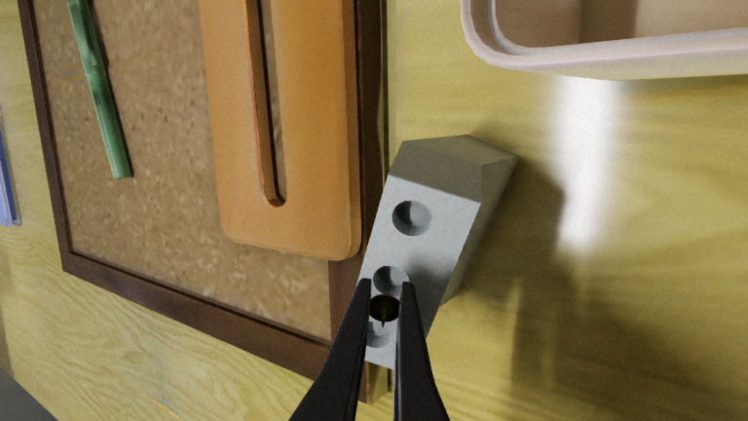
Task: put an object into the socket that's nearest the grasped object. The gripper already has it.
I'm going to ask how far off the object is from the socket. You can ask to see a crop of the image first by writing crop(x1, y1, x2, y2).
crop(320, 250, 430, 360)
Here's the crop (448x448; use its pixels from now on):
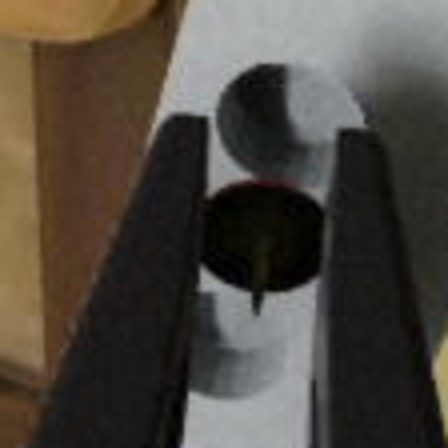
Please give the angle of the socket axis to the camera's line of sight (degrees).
37°
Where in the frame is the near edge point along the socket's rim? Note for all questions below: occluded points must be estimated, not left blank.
x=307, y=66
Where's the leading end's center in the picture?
x=264, y=218
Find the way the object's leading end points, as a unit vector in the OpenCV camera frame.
[0.08, -0.49, 0.87]
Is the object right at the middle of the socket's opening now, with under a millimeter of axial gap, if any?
no
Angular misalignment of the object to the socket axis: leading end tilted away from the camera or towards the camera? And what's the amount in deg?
towards, 1°
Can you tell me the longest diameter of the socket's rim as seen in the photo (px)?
153 px
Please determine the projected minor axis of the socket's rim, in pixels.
123 px
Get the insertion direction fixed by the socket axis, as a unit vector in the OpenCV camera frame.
[0.20, -0.45, 0.87]
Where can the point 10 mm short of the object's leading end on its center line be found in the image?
x=256, y=309
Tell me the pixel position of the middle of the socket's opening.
x=290, y=126
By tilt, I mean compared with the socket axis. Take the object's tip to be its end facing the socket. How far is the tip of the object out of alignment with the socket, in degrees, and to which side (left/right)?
7 degrees, left
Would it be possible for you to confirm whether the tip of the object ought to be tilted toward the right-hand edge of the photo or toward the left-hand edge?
It ought to be tilted toward the right-hand edge.
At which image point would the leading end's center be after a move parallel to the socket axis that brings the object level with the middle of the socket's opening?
x=289, y=129
